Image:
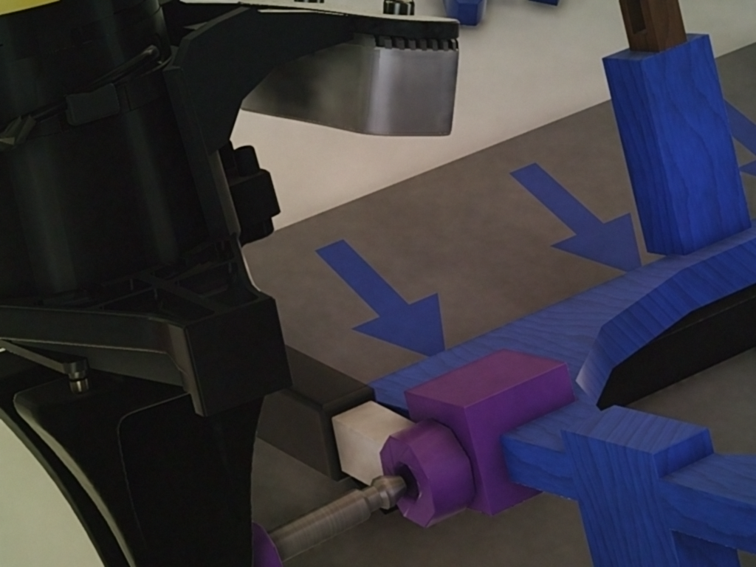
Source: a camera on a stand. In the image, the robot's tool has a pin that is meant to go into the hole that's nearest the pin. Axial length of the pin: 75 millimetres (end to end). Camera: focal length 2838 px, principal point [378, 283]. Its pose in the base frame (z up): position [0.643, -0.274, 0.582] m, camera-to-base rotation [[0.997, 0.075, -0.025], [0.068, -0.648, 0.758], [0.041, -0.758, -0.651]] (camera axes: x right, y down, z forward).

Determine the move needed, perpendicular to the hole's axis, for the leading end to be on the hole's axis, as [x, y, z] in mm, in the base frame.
[0.1, -0.1, -0.1]
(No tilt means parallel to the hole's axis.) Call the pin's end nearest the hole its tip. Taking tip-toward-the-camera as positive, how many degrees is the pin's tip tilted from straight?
6 degrees
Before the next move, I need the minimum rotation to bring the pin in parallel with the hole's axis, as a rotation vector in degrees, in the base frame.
[-3, 4, 3]
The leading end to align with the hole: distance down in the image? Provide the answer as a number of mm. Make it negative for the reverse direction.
0.2
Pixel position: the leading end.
[402, 482]
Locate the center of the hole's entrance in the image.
[406, 481]
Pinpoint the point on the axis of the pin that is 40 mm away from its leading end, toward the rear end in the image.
[257, 555]
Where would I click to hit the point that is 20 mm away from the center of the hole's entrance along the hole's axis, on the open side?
[337, 515]
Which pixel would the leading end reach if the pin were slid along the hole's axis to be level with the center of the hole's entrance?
[406, 480]
